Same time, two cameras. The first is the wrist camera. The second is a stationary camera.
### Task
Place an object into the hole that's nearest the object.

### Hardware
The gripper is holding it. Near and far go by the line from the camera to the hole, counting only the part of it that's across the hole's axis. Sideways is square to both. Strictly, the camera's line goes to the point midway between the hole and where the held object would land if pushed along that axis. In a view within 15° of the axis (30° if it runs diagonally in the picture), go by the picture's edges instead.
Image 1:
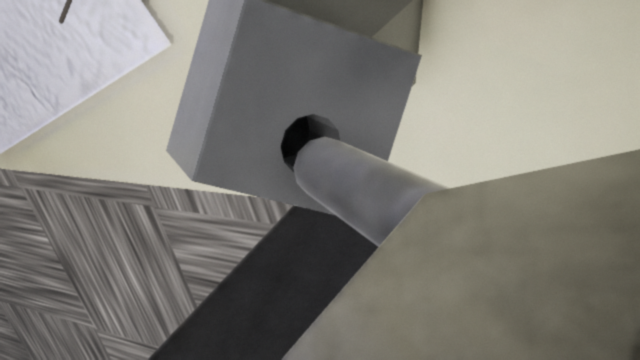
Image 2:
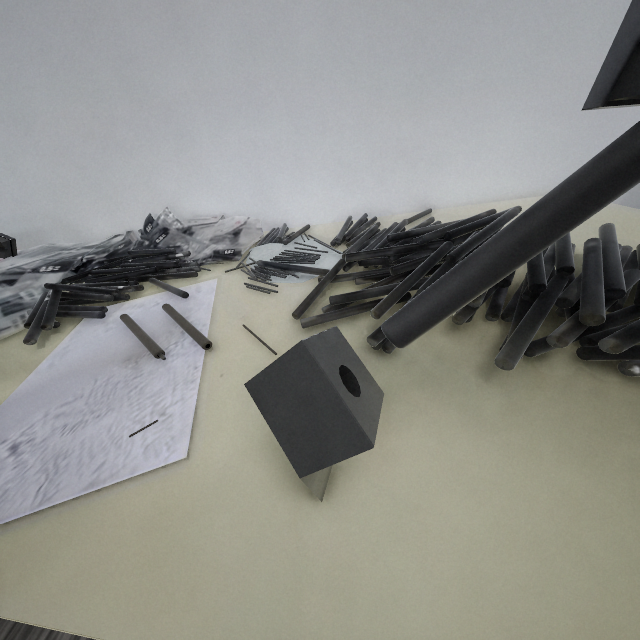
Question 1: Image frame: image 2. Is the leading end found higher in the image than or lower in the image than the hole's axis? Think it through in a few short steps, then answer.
Leading end at [389, 338], hole at [350, 380]
Gap along the axis ≈ 21.8 mm
Pushed straight in, it lands at [340, 368]
Its miss has a component of 14.8 px toward the top of the picture
Scale that way ≈ 2.7 px/mm
Offset = 14.8 / 2.7 = 5.5 mm
Answer: higher
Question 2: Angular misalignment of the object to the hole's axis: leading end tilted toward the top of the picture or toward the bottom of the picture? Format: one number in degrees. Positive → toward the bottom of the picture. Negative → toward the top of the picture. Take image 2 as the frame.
4
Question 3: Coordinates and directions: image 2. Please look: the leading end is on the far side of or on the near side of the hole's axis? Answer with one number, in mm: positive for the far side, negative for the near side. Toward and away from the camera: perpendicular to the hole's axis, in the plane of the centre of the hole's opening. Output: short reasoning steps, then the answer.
Image 2: leading end at [389, 338], hole at [350, 380]
Image 1: leading end at [321, 166], hole at [311, 146]
Let g be the gap along the axis, d the offset away from image 2's camera, and s the offset downward in image 2
s ≈ -5.5 mm
In image 2 it looks 19.0 mm out along the axis: 0.91 g + 0.4 d + 0.01 s = 19.0
In image 1 it looks 2.4 mm across the axis (down is positive): -1.0 d - 0.05 s = 2.4
Solving: g = 21.9 mm, d = -2.1 mm
Answer: -2.1
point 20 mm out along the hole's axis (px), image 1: [347, 165]
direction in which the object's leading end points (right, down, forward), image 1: [-0.28, -0.18, 0.94]
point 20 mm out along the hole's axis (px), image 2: [395, 354]
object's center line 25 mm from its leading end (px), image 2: [455, 288]
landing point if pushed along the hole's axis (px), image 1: [284, 144]
